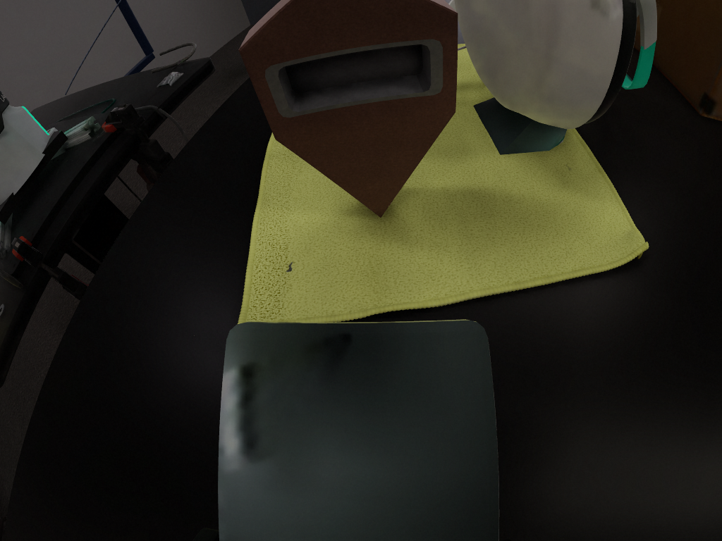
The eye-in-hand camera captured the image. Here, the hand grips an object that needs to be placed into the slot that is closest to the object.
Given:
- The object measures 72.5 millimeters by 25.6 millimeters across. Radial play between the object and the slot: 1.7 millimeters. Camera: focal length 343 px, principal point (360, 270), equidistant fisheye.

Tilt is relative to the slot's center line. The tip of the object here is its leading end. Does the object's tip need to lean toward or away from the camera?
It needs to lean away from the camera.
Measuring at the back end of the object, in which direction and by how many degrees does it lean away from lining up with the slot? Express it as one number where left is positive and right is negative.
+4°
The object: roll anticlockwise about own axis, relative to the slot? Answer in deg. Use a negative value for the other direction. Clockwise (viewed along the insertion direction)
-8
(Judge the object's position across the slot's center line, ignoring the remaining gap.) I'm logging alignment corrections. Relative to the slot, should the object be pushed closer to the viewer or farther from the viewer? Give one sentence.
It should be pushed closer to the viewer.
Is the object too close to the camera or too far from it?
Too far
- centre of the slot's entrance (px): (356, 77)
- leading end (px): (356, 331)
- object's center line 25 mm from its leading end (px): (357, 416)
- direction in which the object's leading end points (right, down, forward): [-0.01, -0.90, 0.44]
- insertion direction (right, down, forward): [-0.07, -0.86, 0.50]
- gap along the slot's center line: 126.0 mm
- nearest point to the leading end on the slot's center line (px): (386, 315)
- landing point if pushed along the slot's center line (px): (341, 95)
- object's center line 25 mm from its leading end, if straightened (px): (363, 415)
